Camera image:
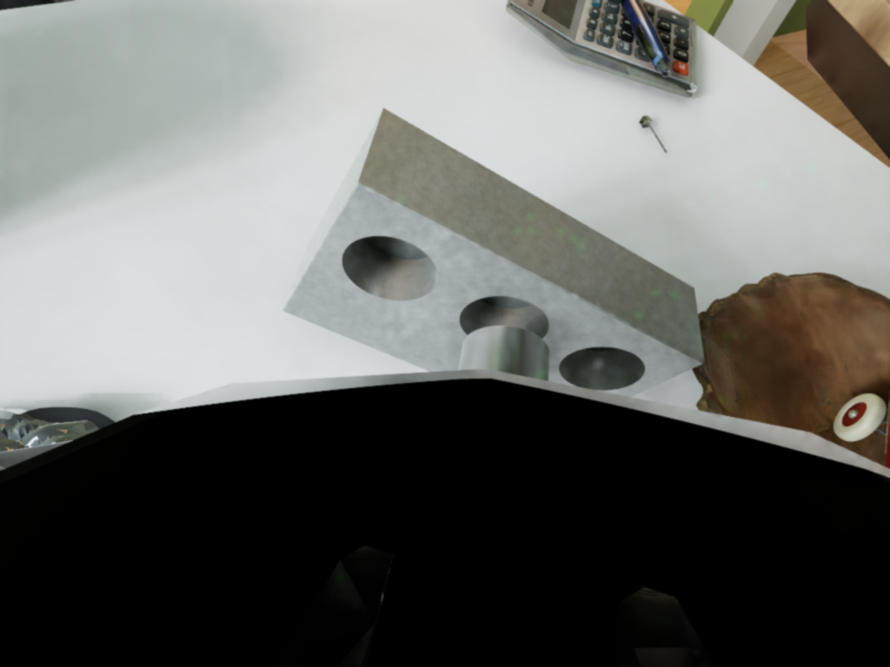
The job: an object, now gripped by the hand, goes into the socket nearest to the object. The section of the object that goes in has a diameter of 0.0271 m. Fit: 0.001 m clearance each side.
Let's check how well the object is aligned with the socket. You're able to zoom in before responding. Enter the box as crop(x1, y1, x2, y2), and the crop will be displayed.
crop(390, 220, 600, 430)
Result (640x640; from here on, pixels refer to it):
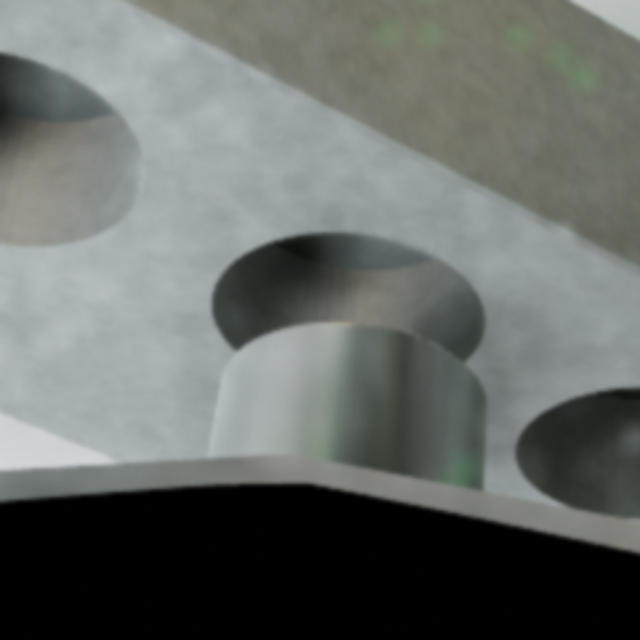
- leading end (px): (353, 392)
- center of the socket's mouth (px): (346, 318)
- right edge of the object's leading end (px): (486, 407)
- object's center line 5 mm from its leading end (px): (348, 435)
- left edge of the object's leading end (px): (221, 378)
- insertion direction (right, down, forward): [0.14, -0.82, 0.56]
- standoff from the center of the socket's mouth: 12 mm
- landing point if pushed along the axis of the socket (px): (362, 295)
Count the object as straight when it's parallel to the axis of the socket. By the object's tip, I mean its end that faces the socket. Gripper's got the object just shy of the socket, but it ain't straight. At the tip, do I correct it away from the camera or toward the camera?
Away
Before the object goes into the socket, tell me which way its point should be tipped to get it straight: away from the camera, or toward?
Away
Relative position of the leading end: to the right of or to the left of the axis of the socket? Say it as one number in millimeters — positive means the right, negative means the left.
1
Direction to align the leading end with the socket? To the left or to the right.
left
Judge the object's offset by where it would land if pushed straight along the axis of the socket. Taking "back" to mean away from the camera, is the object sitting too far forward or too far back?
too far forward
